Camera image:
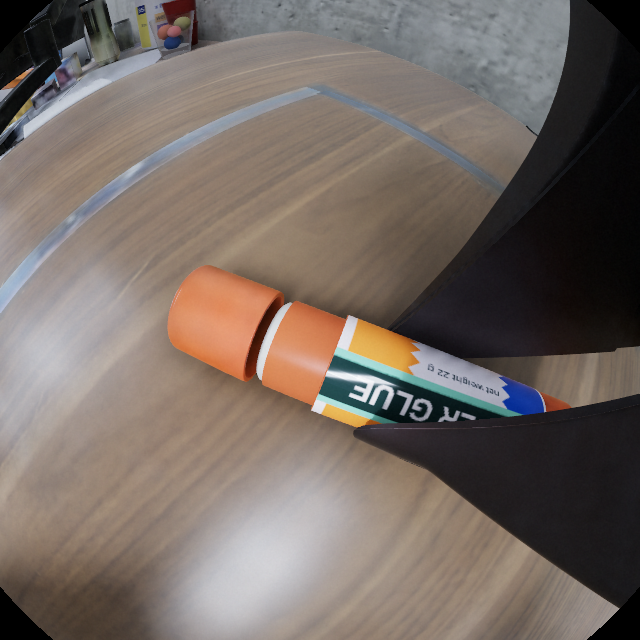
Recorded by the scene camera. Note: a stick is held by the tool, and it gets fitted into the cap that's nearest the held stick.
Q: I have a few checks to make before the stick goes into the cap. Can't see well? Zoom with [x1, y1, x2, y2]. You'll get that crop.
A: [200, 70, 580, 450]
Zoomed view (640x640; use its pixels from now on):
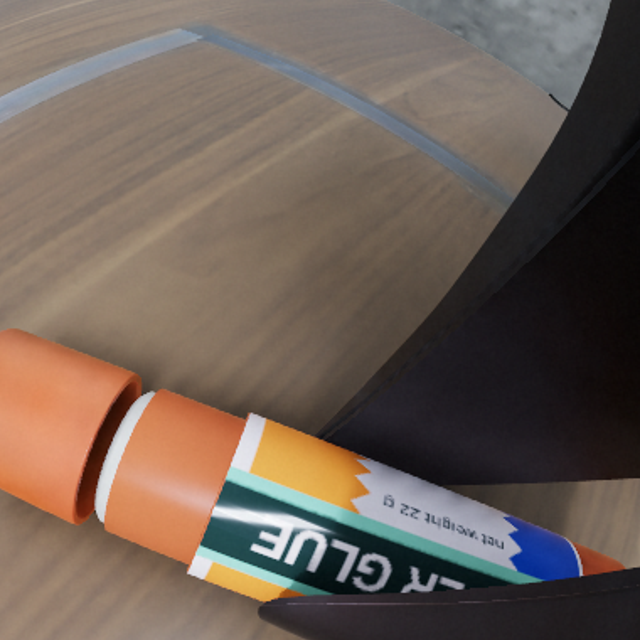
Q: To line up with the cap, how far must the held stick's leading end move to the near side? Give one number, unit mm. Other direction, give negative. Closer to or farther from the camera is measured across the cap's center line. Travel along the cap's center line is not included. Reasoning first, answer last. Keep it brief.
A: Leading end at (122, 454), cap at (109, 450)
Gap along the axis ≈ 2.7 mm
Pushed straight in, it lands at (107, 448)
Its miss has a component of 2.5 px to the near side
Scale that way ≈ 1.23 px/mm
Offset = 2.5 / 1.23 = 2.0 mm
So: -2.0
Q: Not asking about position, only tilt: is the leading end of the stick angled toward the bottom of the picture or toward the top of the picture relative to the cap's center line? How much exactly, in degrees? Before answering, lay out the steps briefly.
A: Leading end at (122, 454)
50 mm back along its center line: (403, 560)
If it were straight, that would be at (399, 561)
The difference has a component of 2.2 px toward the top of the picture
At about 5.91 px/mm, that's 2.2 / 5.91 = 0.4 mm
Its back end leans asin(0.4 / 50) = 0° that way
So: 0 degrees
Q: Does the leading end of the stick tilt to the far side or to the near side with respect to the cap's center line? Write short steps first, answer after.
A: If it were straight, the stick would be seen about 80° from end-on
It's seen about 78° from end-on
Its back end leans 80 - 78 = 2° to the near side, so its leading end points to the far side
So: far side
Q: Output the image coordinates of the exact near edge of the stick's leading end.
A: (107, 448)
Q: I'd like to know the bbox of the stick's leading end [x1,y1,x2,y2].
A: [92, 389, 150, 519]
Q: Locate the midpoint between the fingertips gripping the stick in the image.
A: (296, 539)
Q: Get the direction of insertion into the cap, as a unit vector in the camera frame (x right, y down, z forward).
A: [-0.93, -0.37, 0.05]
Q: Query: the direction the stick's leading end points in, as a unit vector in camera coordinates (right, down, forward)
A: [-0.93, -0.36, 0.08]
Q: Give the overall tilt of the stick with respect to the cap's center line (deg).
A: 2 degrees
